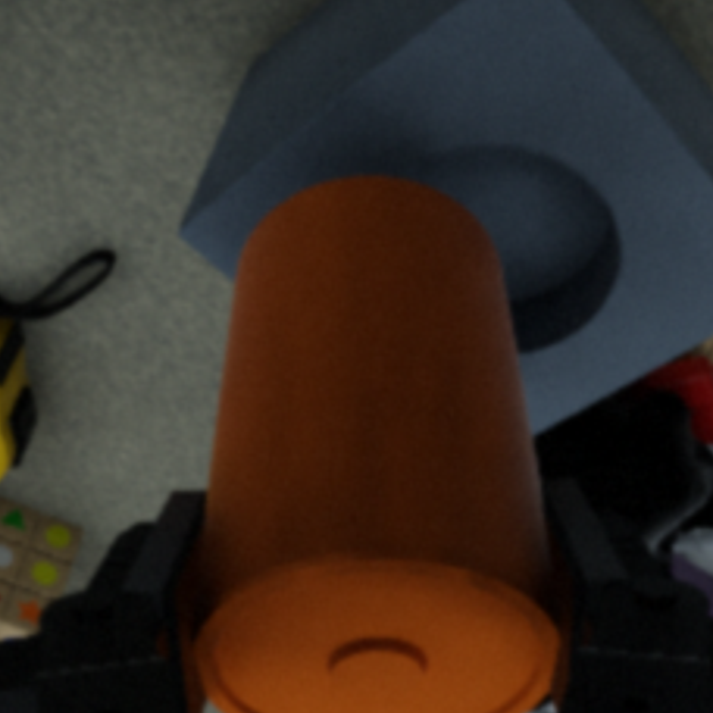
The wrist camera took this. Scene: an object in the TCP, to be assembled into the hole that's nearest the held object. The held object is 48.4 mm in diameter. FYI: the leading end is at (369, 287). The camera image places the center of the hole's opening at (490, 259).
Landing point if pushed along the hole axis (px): (379, 222)
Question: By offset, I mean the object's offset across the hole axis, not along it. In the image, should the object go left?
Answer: No
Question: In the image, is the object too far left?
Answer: Yes
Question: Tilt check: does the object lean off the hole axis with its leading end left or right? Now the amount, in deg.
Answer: Left, 6°
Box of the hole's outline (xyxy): [361, 147, 620, 356]
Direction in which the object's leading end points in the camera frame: [0.00, -0.68, 0.73]
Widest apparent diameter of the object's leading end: 265 px
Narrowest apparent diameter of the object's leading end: 212 px
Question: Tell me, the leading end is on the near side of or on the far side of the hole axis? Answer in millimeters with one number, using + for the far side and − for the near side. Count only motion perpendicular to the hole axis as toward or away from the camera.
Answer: -7
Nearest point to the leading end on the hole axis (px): (489, 326)
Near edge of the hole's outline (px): (503, 145)
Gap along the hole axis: 22 mm
